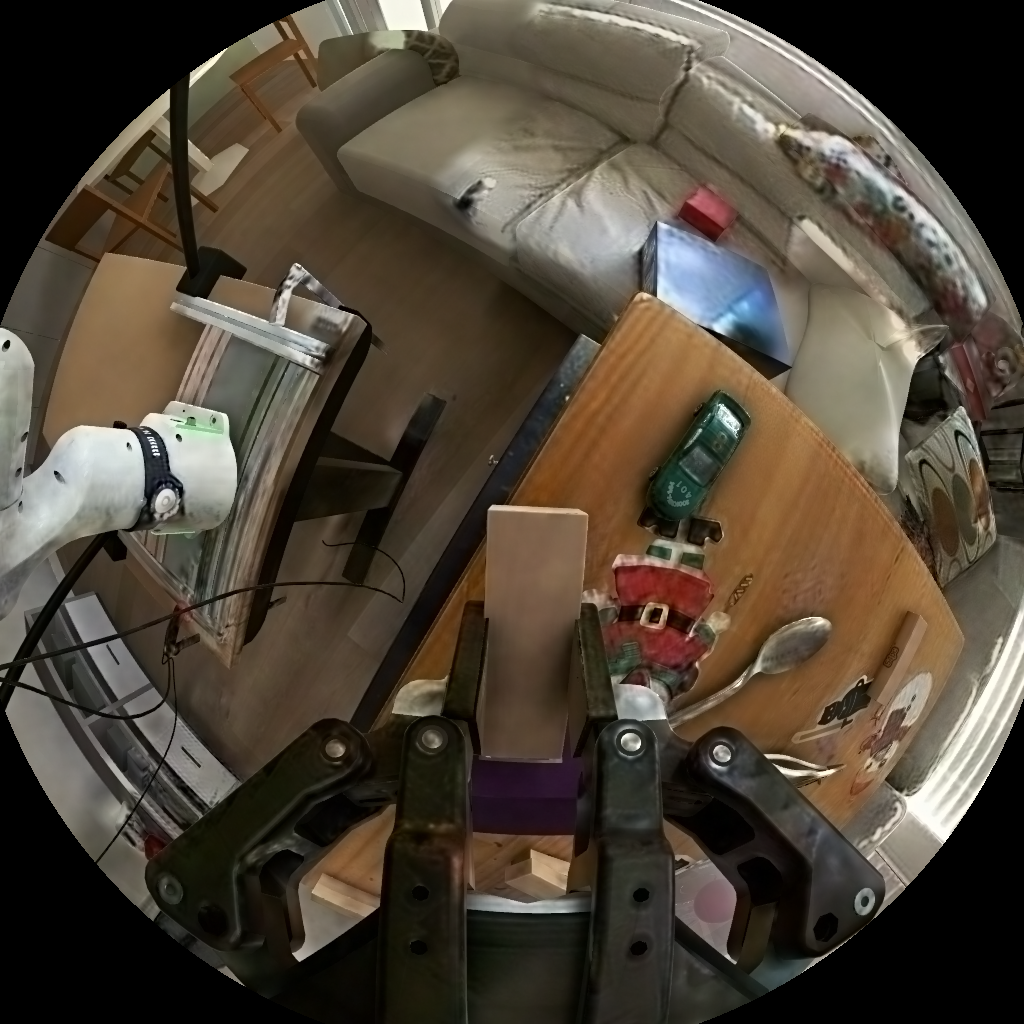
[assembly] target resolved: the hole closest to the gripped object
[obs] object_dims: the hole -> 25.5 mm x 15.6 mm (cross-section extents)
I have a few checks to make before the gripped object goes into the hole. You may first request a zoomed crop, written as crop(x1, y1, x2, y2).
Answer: crop(290, 330, 780, 820)
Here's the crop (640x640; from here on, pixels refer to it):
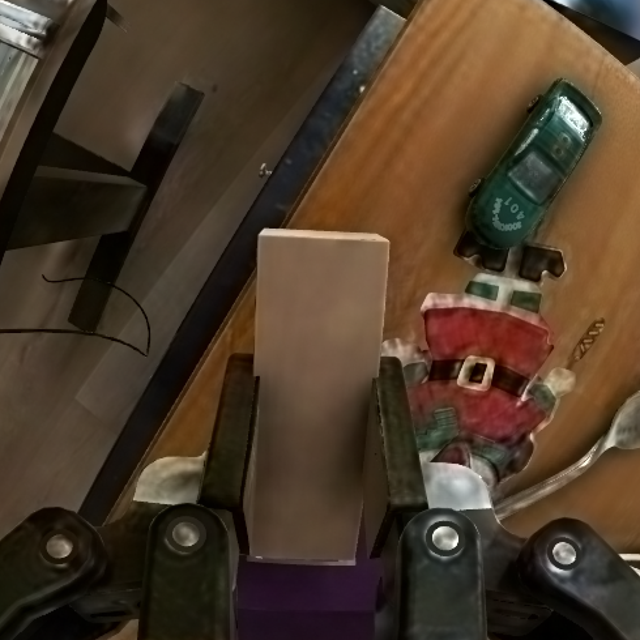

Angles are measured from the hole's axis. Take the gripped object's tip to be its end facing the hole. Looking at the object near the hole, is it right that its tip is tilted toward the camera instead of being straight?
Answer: Yes

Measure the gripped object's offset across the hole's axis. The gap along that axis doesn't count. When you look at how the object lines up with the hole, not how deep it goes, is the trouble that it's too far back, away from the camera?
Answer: No

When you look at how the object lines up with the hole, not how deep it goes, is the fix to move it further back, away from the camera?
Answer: Yes

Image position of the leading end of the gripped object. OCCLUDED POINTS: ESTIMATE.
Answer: (302, 540)

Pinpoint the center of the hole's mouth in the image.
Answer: (301, 540)

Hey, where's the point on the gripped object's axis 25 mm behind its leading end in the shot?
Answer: (308, 457)

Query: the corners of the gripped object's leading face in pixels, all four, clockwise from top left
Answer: (254, 520), (349, 523), (354, 560), (249, 556)

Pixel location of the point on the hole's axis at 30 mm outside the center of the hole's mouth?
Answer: (307, 468)

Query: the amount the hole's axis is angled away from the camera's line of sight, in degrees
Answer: 39

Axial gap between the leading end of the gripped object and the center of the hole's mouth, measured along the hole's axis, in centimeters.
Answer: 1.8 cm

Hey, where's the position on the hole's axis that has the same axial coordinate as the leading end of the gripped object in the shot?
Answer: (305, 499)

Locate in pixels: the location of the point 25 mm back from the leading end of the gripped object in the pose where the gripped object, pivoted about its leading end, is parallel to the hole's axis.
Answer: (307, 470)

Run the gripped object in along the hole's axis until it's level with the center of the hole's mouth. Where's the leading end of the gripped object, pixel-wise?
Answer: (298, 579)
